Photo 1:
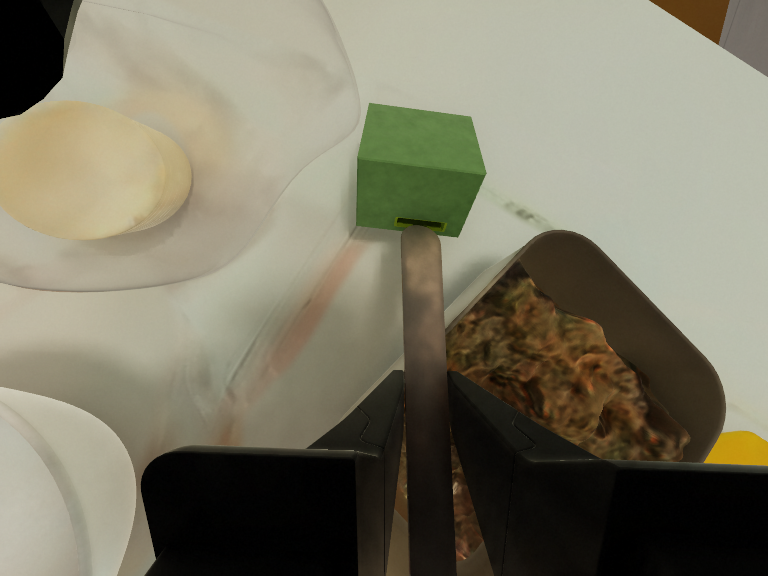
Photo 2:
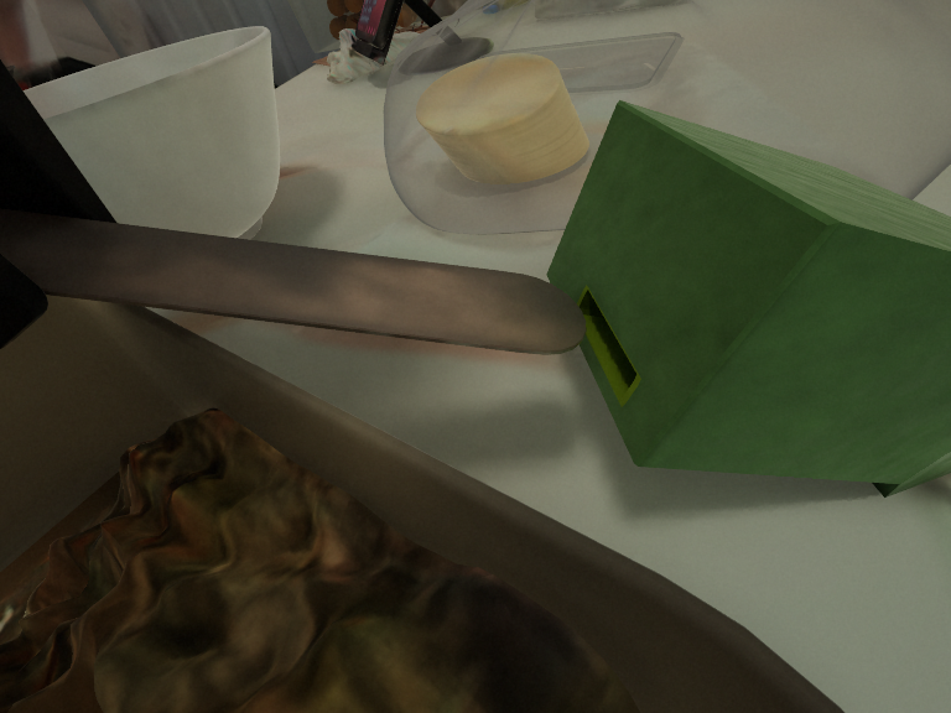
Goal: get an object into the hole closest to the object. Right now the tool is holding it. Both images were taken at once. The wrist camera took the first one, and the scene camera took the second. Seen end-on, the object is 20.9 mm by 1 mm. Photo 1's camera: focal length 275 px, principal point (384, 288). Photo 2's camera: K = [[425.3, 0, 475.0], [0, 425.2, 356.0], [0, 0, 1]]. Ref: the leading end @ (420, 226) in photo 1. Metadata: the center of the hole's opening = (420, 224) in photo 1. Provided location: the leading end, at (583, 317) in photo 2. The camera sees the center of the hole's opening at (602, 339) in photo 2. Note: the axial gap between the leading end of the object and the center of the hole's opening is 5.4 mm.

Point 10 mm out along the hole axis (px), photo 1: (420, 237)
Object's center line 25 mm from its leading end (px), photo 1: (421, 263)
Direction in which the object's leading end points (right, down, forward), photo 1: [0.05, -0.83, 0.55]
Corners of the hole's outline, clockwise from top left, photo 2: (587, 288), (637, 375), (620, 401), (575, 312)
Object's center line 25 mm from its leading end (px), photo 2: (446, 300)
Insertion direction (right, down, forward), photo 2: [0.96, 0.12, 0.25]
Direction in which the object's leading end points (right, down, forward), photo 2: [0.97, 0.09, 0.24]
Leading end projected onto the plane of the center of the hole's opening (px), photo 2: (609, 321)
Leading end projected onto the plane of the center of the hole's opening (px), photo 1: (420, 219)
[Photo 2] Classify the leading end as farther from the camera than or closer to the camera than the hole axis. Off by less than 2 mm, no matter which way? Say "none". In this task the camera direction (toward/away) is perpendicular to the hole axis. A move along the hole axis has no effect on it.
none
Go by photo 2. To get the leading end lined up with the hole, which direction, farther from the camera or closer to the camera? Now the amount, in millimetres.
1.3 mm farther
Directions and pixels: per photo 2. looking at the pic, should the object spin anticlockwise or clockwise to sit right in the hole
anticlockwise
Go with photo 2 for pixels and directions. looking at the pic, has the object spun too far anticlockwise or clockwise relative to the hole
clockwise
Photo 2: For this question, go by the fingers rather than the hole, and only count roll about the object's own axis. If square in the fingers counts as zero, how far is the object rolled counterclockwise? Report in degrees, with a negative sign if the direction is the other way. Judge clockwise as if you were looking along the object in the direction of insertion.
-13
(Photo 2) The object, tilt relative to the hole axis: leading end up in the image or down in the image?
Up
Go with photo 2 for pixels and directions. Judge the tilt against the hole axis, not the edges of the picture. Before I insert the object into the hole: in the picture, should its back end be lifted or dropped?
Lifted
